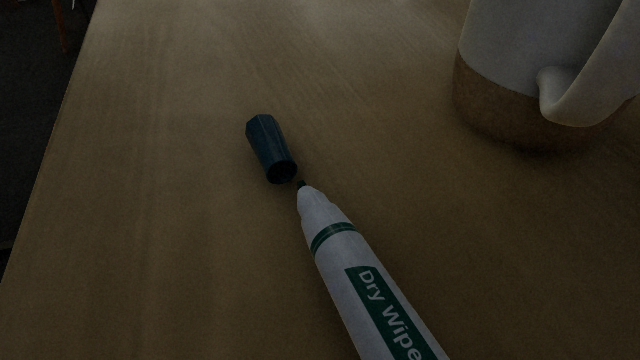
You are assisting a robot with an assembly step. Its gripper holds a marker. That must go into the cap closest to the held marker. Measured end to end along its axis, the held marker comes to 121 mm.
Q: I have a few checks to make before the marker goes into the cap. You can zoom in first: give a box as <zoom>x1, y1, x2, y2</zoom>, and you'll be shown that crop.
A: <zoom>210, 130, 330, 250</zoom>
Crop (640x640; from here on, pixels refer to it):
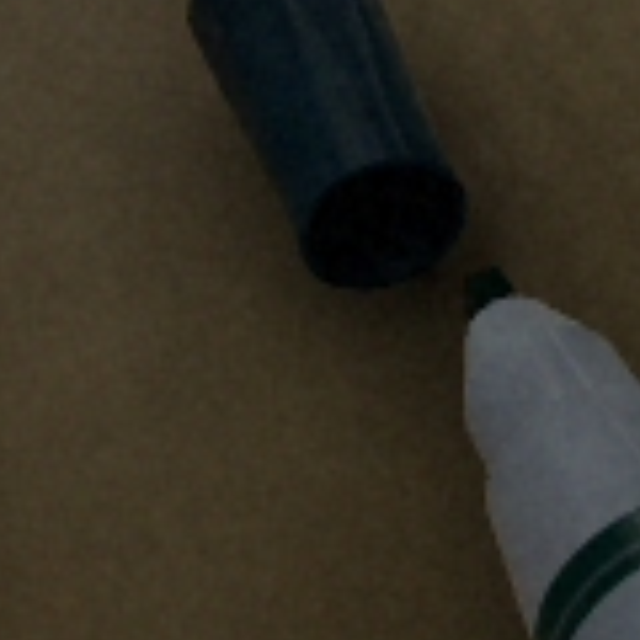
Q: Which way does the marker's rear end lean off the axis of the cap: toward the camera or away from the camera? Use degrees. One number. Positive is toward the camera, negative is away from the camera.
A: 9.2
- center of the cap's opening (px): (384, 226)
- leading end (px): (476, 286)
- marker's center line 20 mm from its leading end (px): (566, 440)
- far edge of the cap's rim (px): (408, 274)
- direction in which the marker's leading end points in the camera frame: [-0.36, -0.54, 0.76]
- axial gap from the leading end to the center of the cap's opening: 10 mm
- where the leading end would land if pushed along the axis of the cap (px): (434, 202)
